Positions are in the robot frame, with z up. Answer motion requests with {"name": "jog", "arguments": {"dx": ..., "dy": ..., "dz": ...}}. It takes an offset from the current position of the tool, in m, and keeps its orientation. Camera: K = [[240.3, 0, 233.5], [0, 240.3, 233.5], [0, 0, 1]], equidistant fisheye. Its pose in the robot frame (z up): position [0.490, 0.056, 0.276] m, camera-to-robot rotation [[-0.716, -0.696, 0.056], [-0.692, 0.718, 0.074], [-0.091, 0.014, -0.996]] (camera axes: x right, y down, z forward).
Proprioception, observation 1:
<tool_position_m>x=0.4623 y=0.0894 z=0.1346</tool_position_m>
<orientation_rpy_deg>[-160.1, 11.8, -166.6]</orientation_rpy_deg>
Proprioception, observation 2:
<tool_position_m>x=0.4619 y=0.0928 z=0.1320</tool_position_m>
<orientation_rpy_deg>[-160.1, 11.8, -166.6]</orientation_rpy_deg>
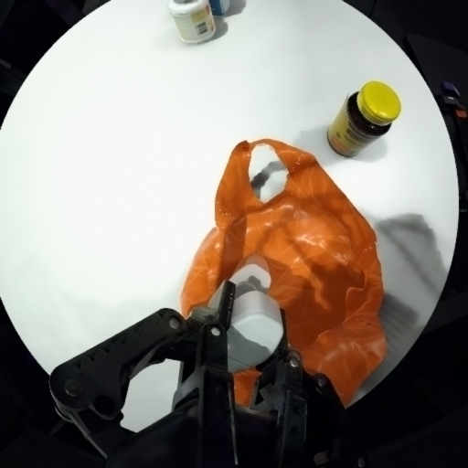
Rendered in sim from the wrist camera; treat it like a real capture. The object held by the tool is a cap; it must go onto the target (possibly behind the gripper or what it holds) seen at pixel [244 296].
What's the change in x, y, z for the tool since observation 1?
x=-0.0004 y=0.0034 z=-0.0026

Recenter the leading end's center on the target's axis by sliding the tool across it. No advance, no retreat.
{"name": "jog", "arguments": {"dx": 0.0053, "dy": -0.0025, "dz": 0.0000}}
